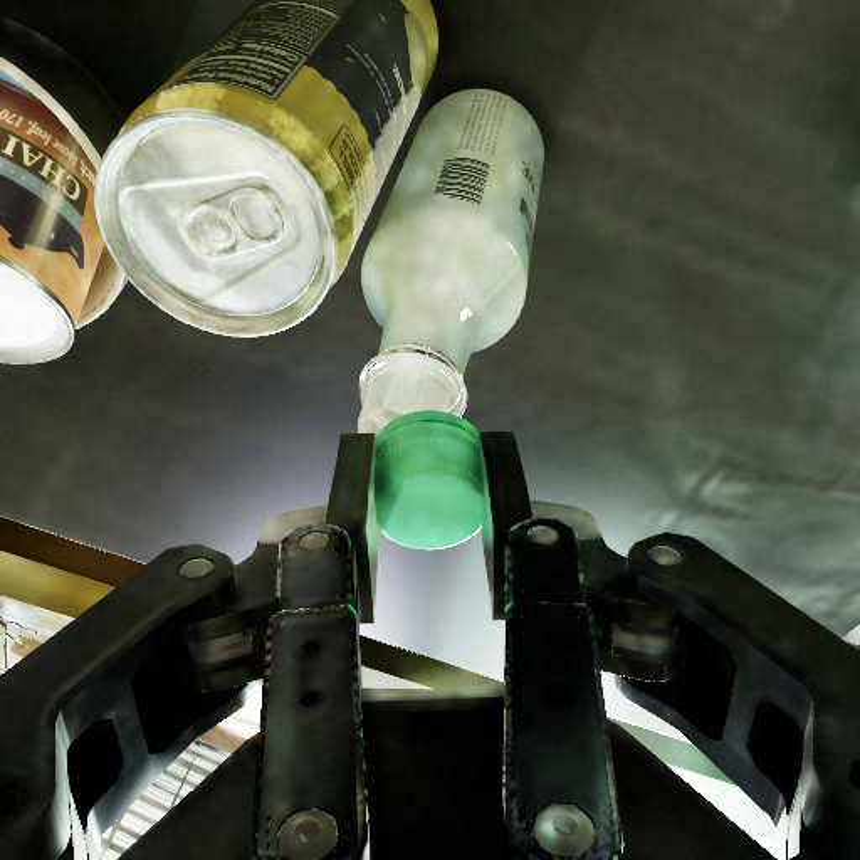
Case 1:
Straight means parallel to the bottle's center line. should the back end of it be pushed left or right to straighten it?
left
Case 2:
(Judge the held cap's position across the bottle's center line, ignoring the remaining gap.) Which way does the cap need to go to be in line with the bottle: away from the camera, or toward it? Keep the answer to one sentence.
It needs to go away from the camera.
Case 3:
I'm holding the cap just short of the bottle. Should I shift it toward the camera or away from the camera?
I should shift it away from the camera.
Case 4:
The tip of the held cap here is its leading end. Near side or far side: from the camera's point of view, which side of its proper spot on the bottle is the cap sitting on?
Near side
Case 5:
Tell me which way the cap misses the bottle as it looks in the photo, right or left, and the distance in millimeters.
Right, 7.0 millimeters
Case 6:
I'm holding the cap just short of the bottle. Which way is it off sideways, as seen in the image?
Right.
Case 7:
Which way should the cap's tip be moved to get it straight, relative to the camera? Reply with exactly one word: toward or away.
toward
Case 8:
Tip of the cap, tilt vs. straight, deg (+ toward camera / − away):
-3°
